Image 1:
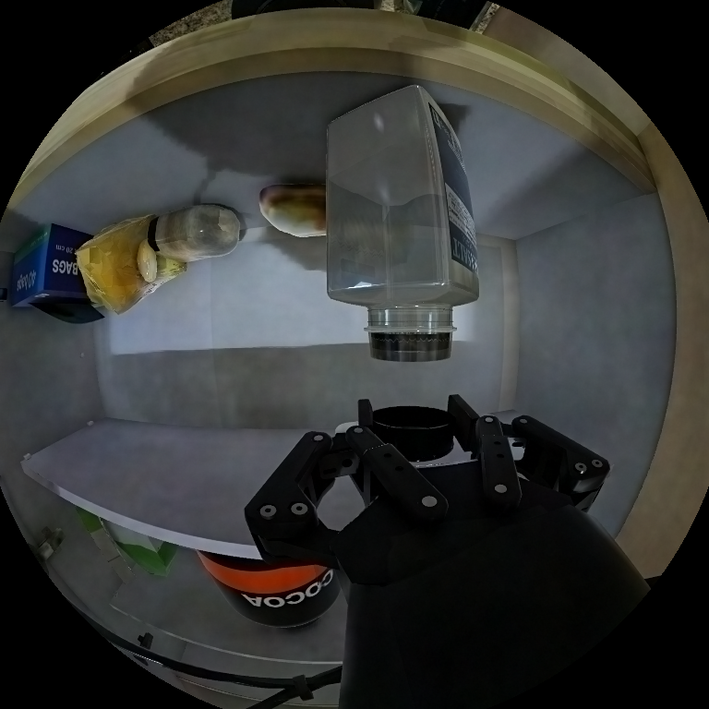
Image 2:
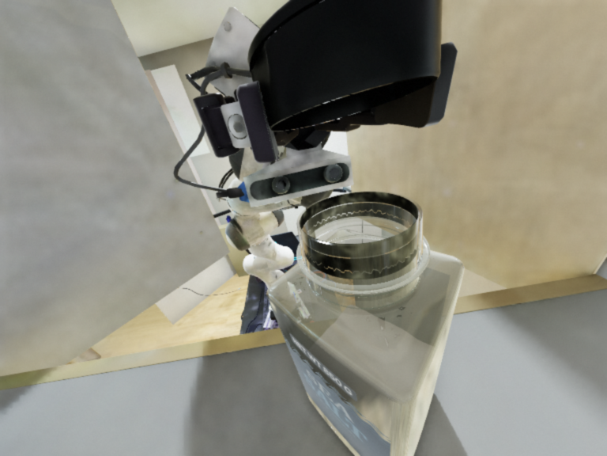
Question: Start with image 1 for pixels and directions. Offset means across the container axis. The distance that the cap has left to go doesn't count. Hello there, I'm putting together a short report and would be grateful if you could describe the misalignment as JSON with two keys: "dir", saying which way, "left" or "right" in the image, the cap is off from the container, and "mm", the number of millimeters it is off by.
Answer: {"dir": "right", "mm": 2.0}
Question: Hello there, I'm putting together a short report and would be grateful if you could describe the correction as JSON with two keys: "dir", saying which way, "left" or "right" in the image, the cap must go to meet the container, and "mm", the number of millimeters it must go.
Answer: {"dir": "left", "mm": 2.0}
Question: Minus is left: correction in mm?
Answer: -2.0 mm
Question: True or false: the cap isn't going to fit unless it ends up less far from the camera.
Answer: False
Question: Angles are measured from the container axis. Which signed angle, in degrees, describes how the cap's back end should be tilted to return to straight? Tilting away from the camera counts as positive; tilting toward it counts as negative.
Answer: +6°
